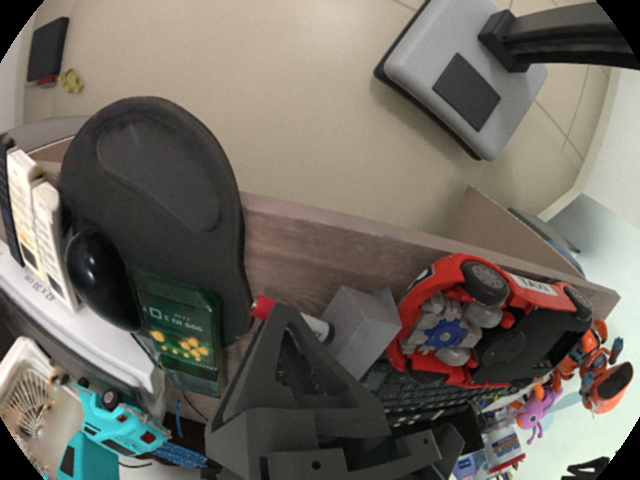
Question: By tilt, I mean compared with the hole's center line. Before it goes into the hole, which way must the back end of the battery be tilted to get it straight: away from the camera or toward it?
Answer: The back end must be tilted 7.1° toward the camera.
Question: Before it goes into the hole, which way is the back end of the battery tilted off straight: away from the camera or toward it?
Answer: The back end is tilted 7.1° away from the camera.
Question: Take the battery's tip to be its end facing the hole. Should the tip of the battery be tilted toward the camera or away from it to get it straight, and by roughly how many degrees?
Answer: Away from the camera, 7.1°
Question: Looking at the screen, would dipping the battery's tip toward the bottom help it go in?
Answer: No
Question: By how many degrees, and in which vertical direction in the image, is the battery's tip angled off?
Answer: 8.2° down
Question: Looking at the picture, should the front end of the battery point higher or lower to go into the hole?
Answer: higher
